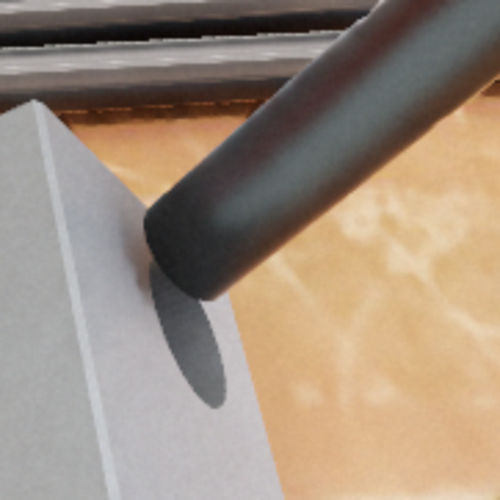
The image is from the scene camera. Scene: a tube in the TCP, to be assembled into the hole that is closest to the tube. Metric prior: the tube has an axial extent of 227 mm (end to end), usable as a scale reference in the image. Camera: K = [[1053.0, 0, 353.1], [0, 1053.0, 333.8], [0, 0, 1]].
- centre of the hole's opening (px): [189, 330]
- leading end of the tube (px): [185, 251]
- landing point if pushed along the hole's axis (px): [145, 269]
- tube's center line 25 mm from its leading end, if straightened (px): [426, 145]
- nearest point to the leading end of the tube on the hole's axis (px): [227, 314]
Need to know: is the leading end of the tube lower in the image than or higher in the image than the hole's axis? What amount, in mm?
higher, 7.3 mm
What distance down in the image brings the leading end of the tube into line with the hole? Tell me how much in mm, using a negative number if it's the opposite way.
7.3
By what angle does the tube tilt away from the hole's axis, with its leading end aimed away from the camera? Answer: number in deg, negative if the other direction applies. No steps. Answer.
18
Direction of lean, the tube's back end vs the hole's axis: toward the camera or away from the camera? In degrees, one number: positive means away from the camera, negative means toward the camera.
-18
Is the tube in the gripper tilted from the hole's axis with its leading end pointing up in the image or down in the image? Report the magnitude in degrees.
down, 13°
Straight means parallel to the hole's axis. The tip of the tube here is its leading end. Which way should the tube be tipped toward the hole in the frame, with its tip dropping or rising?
rising
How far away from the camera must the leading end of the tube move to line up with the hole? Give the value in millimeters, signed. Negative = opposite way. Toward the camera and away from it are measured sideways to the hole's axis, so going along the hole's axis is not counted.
4.9
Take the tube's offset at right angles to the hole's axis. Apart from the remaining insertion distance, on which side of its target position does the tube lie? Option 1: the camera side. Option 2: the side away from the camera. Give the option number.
1
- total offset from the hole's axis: 8.8 mm
